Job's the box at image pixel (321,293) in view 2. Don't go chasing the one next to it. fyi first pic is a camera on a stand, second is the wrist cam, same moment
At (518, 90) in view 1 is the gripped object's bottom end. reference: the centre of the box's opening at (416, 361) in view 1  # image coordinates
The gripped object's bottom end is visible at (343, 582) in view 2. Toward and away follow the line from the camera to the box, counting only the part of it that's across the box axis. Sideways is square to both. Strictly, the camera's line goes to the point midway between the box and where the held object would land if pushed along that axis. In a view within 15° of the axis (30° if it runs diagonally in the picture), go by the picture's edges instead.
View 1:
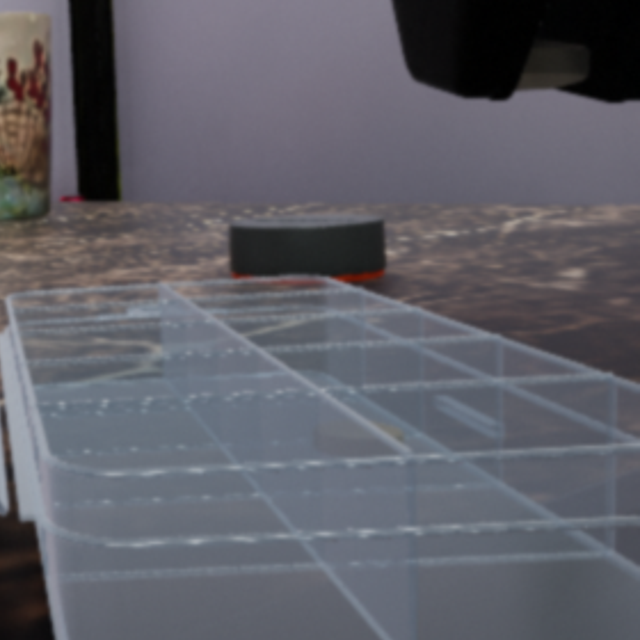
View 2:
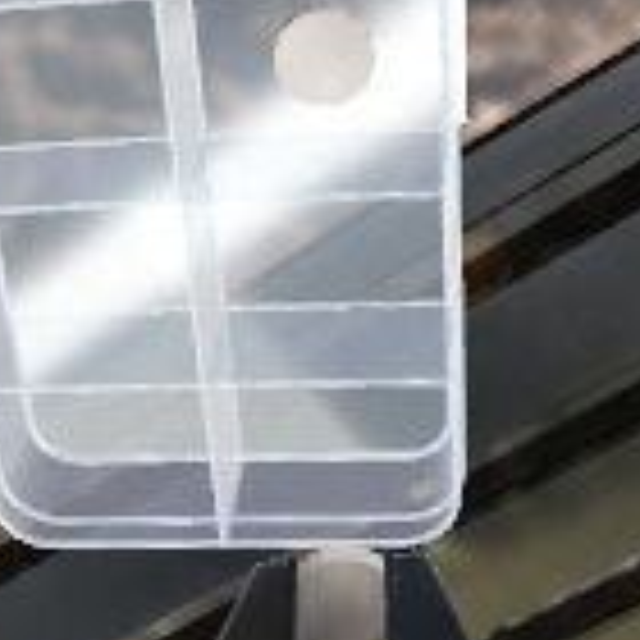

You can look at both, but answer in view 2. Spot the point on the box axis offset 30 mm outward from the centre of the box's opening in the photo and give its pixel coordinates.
(300, 436)
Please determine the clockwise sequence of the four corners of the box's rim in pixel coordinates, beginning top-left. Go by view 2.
(183, 204), (447, 196), (451, 378), (206, 383)
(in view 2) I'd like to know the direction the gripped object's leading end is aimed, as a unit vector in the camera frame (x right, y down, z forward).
[0.00, -0.59, 0.81]
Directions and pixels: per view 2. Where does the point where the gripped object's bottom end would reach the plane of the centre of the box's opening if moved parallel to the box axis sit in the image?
(357, 422)
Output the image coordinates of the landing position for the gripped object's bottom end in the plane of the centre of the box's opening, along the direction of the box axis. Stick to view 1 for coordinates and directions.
(522, 394)
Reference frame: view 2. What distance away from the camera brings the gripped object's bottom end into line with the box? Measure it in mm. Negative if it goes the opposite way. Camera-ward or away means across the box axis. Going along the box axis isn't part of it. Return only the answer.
-17.5
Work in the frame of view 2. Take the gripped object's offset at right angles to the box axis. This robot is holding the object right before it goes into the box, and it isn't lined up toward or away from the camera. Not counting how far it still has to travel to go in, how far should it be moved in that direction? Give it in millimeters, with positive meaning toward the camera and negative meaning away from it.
+17.5 mm
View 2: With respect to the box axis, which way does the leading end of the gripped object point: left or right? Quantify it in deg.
5° left
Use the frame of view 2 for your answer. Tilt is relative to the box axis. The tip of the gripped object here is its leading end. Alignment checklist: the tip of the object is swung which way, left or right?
left
